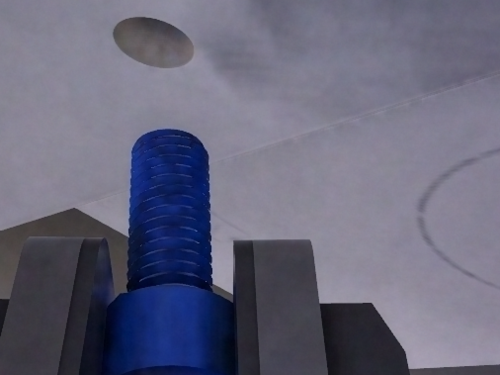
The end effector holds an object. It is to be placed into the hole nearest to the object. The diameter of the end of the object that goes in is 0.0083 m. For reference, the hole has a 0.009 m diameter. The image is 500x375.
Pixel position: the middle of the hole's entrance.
[153, 44]

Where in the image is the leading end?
[170, 153]

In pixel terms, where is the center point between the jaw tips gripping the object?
[171, 362]

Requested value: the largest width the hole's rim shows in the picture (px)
82 px

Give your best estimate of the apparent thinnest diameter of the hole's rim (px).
45 px

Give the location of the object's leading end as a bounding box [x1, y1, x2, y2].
[131, 127, 208, 177]

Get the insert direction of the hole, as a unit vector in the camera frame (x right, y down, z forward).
[0.23, -0.87, 0.44]

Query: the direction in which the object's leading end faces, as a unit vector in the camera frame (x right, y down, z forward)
[-0.01, -0.78, 0.63]

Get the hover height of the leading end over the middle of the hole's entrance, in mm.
10 mm

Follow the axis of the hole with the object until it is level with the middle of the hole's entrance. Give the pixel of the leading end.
[192, 73]

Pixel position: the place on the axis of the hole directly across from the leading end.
[128, 125]

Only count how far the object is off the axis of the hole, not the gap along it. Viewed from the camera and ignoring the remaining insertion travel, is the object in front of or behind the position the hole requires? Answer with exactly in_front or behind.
behind

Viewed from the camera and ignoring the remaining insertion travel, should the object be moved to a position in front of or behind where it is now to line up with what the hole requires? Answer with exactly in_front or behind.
in_front

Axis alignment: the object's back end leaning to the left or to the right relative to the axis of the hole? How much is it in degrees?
Right, 12 deg

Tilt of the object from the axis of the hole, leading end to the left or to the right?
Left

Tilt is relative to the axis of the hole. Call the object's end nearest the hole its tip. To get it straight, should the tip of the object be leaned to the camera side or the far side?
Lean it 14° to the camera side.

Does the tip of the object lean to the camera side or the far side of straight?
It leans to the far side, by 14°.
